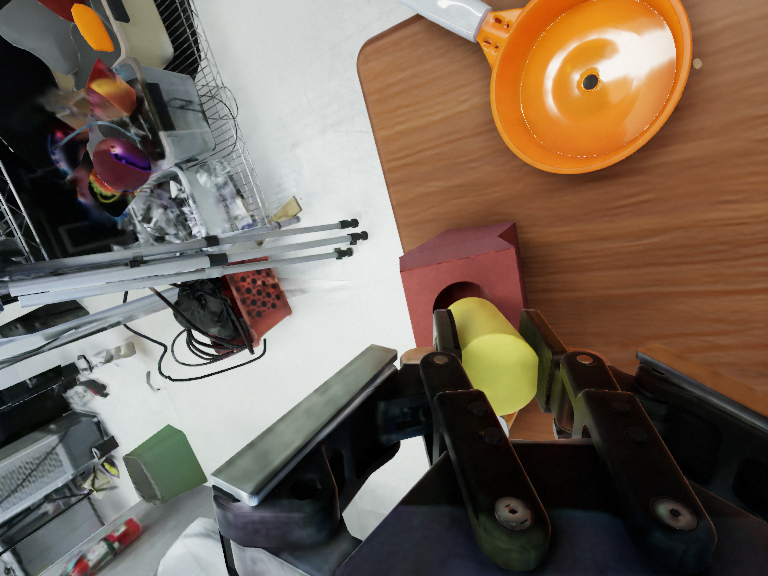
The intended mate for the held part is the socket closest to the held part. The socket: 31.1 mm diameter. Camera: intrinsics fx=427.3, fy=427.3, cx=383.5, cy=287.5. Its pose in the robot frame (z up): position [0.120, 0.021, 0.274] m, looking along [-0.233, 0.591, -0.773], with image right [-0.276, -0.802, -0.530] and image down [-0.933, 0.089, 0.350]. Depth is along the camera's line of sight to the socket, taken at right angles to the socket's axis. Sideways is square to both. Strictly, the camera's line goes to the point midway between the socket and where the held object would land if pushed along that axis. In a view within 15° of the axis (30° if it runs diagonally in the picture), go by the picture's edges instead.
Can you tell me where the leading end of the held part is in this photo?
(471, 327)
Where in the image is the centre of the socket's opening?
(463, 310)
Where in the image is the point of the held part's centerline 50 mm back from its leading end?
(492, 365)
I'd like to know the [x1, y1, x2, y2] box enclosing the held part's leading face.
[440, 297, 503, 357]
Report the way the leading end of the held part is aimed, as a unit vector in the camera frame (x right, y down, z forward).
[0.05, -0.18, 0.98]
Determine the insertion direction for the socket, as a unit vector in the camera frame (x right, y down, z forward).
[0.03, -0.25, 0.97]
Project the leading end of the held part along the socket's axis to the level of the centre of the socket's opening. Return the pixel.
(465, 315)
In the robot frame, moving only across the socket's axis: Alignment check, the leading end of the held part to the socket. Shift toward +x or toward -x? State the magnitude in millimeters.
+x, 3.0 mm
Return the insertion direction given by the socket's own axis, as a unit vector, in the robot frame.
[0.00, 0.53, -0.85]
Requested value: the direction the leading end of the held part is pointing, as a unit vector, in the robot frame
[-0.07, 0.52, -0.85]
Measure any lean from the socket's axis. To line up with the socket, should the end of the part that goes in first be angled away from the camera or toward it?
toward
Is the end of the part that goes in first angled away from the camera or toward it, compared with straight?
away
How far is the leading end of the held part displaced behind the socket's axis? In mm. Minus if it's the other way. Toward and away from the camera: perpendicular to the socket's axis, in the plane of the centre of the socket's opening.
3.1
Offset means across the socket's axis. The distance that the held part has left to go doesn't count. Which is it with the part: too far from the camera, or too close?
Too far from the camera, 3.1 mm.
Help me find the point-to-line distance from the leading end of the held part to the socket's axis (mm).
3.1 mm
